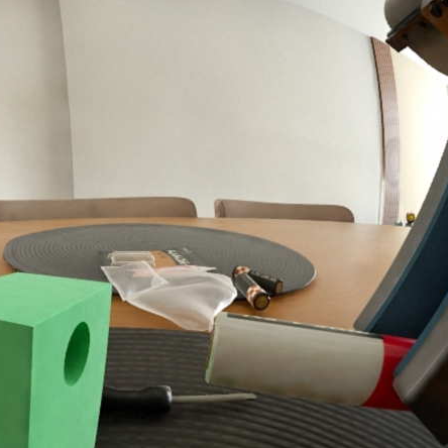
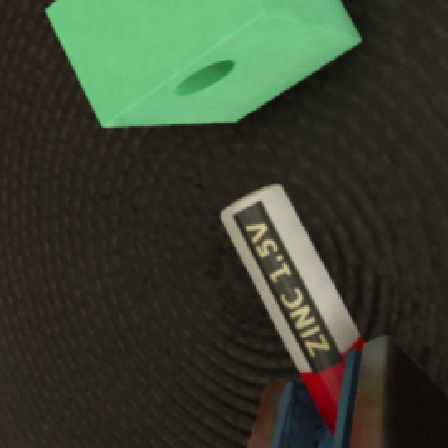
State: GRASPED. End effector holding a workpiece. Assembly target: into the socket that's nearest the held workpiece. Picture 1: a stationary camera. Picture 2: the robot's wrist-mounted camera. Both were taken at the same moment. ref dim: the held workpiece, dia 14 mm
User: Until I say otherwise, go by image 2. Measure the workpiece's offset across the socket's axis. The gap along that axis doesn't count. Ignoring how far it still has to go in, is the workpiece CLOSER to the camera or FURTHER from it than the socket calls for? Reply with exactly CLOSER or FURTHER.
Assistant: CLOSER
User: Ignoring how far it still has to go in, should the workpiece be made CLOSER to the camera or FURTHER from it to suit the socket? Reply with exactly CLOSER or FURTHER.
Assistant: FURTHER
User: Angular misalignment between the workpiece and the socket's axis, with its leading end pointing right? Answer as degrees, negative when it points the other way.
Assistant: 0
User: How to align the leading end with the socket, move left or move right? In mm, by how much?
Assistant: 3 mm right
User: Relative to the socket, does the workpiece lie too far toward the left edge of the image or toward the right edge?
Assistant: It lies too far toward the left edge.
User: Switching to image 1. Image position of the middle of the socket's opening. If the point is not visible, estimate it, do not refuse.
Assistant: [77, 354]
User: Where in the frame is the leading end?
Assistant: [209, 346]
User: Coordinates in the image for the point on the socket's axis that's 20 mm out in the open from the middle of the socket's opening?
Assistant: [165, 371]
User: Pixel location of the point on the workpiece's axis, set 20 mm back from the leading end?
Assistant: [303, 361]
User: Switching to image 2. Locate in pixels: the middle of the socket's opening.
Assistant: [204, 78]
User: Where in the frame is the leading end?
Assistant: [248, 196]
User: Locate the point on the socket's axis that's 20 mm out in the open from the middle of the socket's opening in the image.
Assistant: [246, 158]
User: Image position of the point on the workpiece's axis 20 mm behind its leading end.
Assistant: [294, 284]
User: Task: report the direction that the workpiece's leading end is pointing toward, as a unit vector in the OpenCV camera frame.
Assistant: [-0.45, -0.88, 0.14]
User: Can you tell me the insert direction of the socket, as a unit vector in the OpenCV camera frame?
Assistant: [-0.45, -0.88, 0.14]
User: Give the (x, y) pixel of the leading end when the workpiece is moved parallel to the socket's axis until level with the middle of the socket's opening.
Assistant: [187, 78]
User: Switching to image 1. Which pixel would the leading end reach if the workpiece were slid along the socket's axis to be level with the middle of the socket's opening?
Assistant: [79, 325]
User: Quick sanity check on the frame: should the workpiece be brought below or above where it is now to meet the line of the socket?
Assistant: Below
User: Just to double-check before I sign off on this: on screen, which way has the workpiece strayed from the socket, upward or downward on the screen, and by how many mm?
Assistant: Upward, 6 mm
